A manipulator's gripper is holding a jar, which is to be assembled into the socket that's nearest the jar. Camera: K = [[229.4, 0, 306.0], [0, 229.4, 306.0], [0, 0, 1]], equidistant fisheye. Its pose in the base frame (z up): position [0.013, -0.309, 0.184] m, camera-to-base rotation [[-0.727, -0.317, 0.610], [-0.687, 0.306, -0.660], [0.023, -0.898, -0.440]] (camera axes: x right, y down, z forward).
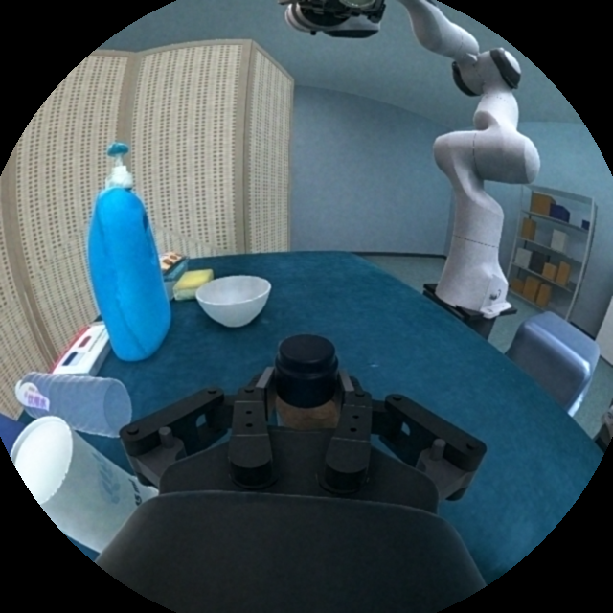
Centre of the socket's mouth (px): (319, 399)
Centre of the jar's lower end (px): (305, 389)
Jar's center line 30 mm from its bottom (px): (306, 352)
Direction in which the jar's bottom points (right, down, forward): [-0.03, 0.94, 0.33]
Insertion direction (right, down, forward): [-0.02, 0.90, 0.44]
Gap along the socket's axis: 32.8 mm
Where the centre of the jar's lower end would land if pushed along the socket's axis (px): (304, 417)
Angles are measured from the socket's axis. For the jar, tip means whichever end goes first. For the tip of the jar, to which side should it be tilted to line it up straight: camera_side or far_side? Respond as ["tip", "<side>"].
["tip", "far_side"]
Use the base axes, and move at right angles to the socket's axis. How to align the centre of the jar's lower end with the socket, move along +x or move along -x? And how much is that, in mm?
+x, 4.4 mm
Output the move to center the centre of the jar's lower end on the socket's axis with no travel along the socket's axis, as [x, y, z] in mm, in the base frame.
[4.4, -23.0, 0.0]
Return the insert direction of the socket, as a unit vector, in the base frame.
[0.00, 0.00, -1.00]
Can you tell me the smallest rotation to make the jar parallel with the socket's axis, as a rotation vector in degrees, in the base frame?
[-5, -4, 0]
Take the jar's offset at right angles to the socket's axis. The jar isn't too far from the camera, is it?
No, it isn't.
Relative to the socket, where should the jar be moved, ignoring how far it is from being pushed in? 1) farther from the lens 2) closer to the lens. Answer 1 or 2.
1
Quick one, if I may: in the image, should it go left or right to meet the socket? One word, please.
right
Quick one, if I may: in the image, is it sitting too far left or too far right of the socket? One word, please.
left
